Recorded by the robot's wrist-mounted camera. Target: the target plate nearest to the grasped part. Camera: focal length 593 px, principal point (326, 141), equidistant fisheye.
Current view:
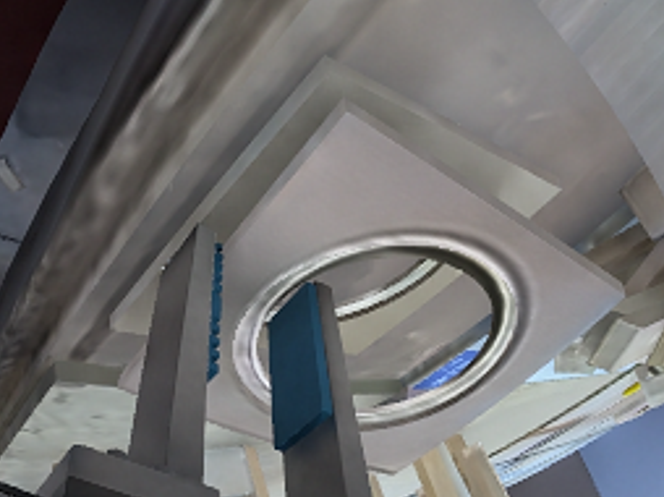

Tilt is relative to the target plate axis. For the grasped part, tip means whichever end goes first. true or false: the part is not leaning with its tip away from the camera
false
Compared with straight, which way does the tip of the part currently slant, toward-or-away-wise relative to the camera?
Away from the camera
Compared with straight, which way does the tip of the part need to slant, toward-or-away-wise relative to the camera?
Toward the camera
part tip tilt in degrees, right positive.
7
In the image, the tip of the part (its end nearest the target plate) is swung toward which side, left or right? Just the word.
right
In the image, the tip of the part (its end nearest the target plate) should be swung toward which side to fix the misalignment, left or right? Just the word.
left
